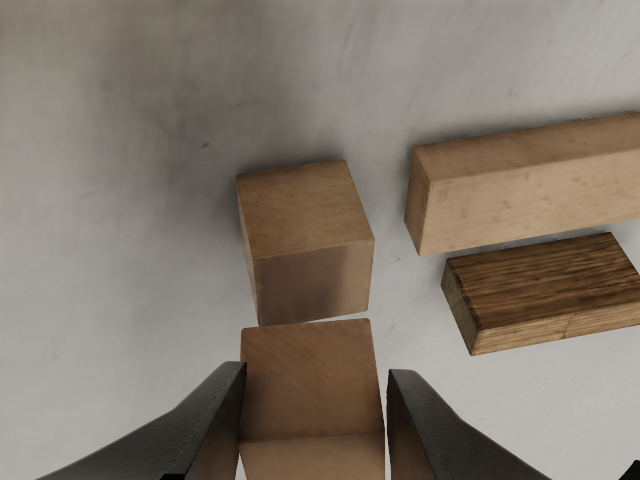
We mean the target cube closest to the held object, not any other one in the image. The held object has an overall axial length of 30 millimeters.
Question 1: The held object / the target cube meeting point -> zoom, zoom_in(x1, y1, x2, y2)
zoom_in(60, 70, 440, 450)
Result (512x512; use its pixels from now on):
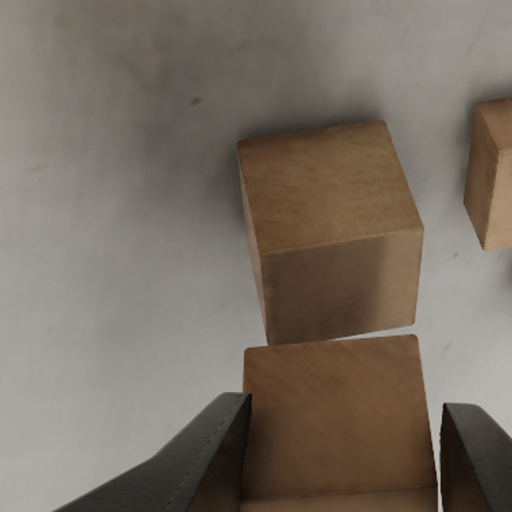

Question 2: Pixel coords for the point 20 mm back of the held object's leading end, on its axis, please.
(341, 489)

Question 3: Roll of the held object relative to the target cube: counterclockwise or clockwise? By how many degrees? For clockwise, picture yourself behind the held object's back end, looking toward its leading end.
Counterclockwise, 4°

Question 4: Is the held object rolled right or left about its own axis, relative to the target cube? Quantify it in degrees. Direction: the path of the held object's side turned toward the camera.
Left, 4°

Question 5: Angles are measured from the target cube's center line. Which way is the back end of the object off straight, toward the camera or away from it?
Toward the camera, by 7°.

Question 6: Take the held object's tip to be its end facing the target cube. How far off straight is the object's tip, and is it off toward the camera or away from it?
7°, away from the camera

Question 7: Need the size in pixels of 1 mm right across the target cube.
5.3

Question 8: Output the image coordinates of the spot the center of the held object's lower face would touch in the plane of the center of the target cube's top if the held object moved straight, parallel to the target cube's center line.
(318, 319)

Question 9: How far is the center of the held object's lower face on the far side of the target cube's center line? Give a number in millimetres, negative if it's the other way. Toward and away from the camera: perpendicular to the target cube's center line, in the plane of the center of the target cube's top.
+5.8

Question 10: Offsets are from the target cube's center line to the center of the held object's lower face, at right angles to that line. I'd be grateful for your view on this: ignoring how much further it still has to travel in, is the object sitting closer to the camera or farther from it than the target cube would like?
farther

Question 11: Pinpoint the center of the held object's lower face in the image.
(337, 392)

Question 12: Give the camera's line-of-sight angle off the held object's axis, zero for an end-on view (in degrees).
52°

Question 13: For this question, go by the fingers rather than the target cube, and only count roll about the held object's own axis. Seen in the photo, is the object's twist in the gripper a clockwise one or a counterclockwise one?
It's a counterclockwise twist.

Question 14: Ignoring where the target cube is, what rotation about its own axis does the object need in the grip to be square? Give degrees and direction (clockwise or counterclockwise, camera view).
5° clockwise

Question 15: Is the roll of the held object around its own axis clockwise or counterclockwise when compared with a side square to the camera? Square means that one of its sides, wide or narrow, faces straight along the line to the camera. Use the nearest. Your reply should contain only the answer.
Counterclockwise

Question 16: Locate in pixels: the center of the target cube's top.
(343, 293)
